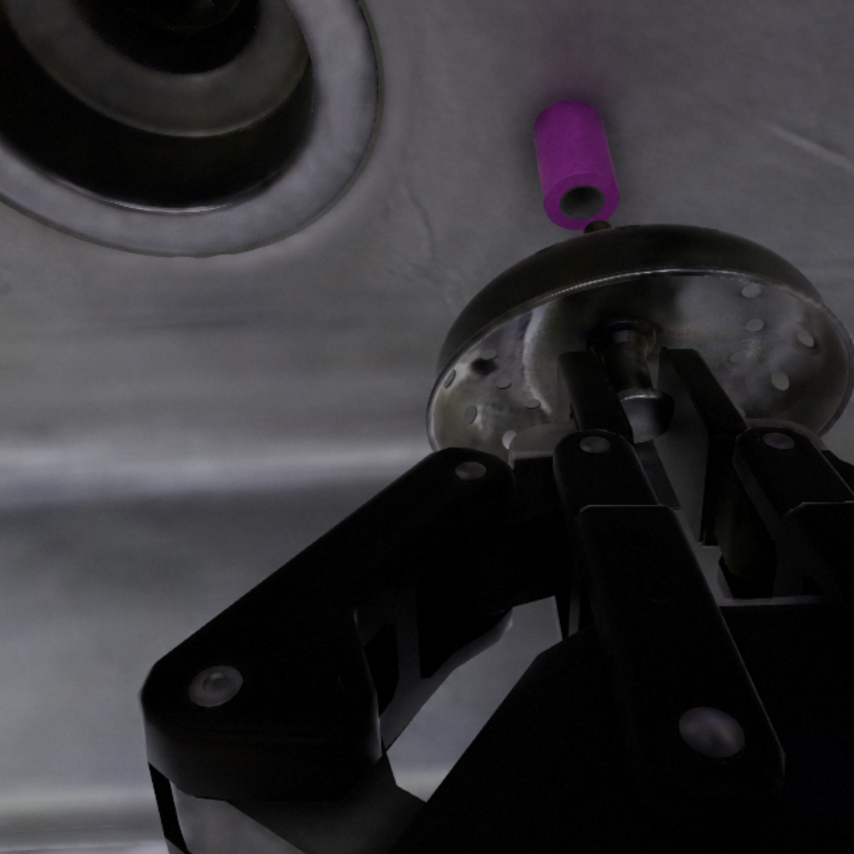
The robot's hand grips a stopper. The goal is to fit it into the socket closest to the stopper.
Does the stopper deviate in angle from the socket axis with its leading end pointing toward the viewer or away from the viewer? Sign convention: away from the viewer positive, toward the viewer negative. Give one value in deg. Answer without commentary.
0
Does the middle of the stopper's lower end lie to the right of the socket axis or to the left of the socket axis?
right
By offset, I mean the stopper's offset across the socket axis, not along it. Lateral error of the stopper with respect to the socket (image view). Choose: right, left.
Right
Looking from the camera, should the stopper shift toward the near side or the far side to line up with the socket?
Near side
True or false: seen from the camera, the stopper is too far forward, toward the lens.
False
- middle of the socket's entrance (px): (582, 202)
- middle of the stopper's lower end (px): (597, 228)
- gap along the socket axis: 5.6 mm
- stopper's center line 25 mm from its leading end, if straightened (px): (613, 311)
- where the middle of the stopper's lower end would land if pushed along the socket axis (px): (593, 211)
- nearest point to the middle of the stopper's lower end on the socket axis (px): (585, 219)
